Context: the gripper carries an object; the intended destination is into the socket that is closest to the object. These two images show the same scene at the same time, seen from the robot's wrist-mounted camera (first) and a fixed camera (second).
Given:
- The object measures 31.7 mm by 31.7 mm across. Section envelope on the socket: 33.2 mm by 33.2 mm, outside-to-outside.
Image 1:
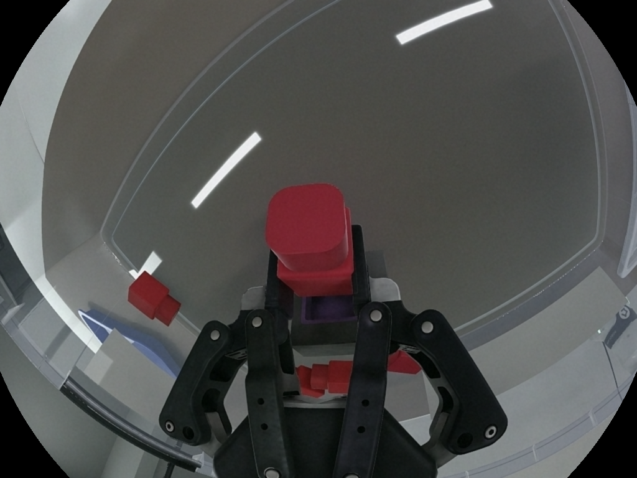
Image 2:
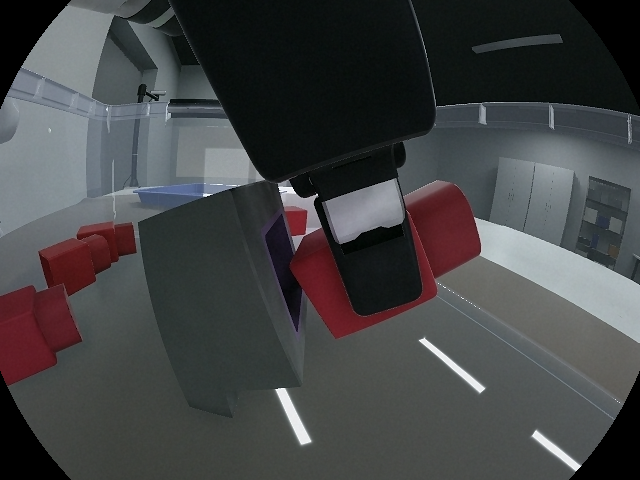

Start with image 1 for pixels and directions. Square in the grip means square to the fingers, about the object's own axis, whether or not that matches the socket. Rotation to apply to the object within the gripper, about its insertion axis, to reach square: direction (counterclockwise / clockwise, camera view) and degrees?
counterclockwise, 2°
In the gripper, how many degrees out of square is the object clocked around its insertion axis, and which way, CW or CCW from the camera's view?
2° CW
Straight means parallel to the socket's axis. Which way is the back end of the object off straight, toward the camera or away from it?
Toward the camera, by 16°.
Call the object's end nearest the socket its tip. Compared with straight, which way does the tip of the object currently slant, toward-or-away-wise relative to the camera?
Away from the camera
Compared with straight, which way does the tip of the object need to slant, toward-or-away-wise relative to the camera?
Toward the camera
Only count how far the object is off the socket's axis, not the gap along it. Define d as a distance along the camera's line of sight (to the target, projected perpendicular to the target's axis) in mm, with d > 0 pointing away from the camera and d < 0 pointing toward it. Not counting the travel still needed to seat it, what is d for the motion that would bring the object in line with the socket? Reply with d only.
-11
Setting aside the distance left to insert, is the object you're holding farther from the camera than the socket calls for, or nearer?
Farther
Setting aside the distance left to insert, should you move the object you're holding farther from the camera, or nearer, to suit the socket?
Nearer
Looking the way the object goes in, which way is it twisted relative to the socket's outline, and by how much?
Clockwise, 2°
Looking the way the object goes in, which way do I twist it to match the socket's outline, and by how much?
Counterclockwise, 2°
